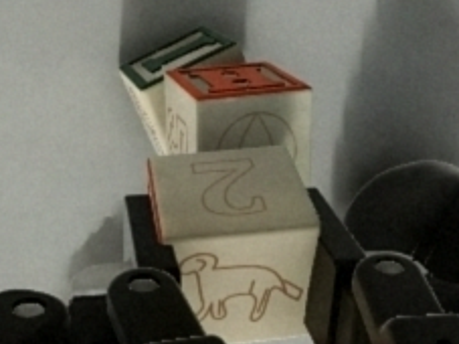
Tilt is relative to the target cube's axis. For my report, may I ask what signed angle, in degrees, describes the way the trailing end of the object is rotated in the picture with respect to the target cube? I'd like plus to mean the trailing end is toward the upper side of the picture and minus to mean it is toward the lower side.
-12°

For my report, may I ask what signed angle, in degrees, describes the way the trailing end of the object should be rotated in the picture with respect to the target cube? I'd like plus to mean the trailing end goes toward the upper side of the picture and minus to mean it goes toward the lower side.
+12°

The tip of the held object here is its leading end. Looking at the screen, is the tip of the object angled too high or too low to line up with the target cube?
Too high

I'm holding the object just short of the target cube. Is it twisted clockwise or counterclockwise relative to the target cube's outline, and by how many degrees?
Counterclockwise, 2 degrees.

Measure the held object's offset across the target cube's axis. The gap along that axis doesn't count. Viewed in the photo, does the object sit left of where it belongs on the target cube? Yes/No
Yes

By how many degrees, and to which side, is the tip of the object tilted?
8° to the right

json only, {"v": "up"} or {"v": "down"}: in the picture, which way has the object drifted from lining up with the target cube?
{"v": "down"}

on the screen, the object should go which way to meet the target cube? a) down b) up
b

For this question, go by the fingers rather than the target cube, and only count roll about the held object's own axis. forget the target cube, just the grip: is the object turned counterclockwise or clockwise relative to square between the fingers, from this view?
counterclockwise
